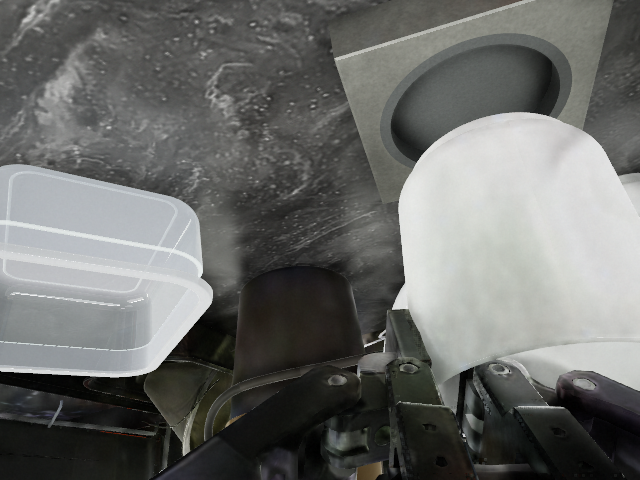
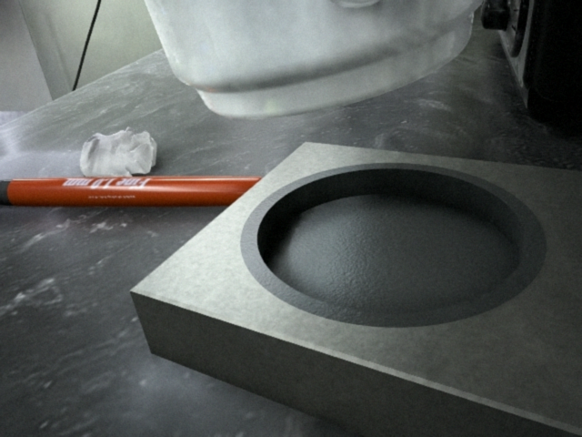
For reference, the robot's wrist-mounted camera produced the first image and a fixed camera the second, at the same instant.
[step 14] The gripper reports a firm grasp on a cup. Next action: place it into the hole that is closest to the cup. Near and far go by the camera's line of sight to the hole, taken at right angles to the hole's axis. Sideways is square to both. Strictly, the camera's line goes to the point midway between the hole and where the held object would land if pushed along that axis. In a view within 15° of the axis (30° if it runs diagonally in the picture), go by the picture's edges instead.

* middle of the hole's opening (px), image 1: [472, 114]
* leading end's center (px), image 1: [493, 178]
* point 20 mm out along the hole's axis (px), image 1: [484, 147]
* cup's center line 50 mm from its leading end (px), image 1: [523, 285]
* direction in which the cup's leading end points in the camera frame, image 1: [0.01, -0.79, 0.62]
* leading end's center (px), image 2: [332, 69]
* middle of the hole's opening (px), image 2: [384, 224]
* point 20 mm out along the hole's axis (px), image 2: [384, 163]
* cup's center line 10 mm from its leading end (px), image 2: [323, 29]
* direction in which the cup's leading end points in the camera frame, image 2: [0.26, 0.84, 0.48]
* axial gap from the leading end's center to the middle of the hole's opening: 46.1 mm
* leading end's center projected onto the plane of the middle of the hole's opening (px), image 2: [340, 222]
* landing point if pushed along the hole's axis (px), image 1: [465, 96]

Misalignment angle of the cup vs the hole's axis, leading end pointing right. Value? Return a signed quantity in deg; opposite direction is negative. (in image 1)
2.0

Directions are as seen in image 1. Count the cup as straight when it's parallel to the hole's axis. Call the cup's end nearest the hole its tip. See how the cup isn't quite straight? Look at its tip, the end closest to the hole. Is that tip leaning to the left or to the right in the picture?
Right

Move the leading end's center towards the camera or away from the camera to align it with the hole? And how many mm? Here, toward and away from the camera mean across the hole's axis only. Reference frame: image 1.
away, 13.2 mm

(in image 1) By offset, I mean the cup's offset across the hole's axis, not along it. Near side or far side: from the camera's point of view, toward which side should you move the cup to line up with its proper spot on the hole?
Far side

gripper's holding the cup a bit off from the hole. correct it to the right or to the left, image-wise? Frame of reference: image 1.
to the right

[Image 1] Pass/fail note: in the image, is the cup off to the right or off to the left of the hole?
Off to the left

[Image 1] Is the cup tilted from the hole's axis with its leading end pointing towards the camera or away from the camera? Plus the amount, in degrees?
away, 9.2°

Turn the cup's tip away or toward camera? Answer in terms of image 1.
toward
